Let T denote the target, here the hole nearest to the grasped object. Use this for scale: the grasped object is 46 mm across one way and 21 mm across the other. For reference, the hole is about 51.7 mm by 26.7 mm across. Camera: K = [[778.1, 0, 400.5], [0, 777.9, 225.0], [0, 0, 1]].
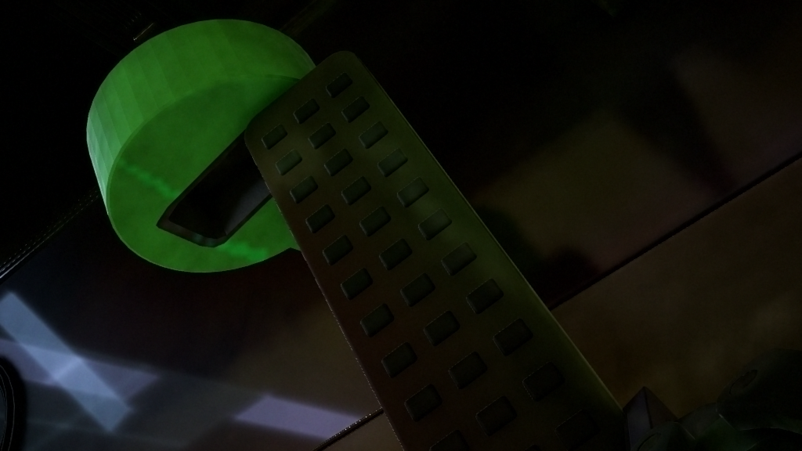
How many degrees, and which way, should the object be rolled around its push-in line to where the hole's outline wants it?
8° counterclockwise.
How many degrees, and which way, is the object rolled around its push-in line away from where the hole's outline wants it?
8° clockwise.
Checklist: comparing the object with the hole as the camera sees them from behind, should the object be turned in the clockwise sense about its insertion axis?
No
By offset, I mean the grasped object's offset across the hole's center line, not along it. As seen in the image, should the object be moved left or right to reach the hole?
Left
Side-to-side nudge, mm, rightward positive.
-33.2 mm
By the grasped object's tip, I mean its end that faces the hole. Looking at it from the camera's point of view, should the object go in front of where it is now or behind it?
behind
